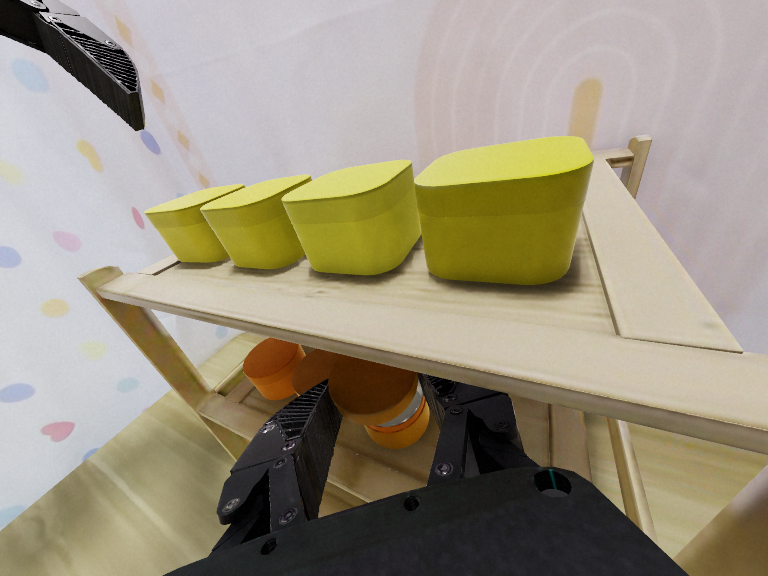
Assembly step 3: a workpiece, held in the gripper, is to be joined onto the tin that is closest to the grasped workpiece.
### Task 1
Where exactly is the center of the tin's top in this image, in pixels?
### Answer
(388, 392)
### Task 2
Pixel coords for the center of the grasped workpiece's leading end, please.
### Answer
(375, 382)
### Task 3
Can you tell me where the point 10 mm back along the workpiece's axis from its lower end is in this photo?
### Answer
(371, 372)
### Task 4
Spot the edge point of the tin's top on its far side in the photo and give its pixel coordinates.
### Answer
(379, 366)
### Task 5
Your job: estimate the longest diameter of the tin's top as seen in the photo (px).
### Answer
70
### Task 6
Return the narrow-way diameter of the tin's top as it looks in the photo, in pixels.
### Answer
60
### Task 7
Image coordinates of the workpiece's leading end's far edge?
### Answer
(364, 351)
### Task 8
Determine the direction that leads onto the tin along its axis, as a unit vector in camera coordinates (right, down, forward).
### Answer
[0.22, 0.81, 0.55]
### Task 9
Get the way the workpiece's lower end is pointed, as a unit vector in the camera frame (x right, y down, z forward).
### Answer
[0.21, 0.79, 0.58]
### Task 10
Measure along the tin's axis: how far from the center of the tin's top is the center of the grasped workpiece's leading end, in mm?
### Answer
32.9 mm
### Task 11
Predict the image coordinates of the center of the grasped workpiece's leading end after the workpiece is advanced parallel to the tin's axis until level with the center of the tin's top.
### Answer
(386, 412)
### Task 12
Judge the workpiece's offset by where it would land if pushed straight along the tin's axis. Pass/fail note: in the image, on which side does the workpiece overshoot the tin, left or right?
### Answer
Left
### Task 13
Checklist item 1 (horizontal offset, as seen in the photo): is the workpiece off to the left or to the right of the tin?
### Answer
Left
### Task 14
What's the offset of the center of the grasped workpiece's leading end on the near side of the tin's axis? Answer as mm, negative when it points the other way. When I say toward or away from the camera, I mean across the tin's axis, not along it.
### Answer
13.8
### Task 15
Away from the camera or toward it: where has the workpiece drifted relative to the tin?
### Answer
Toward it
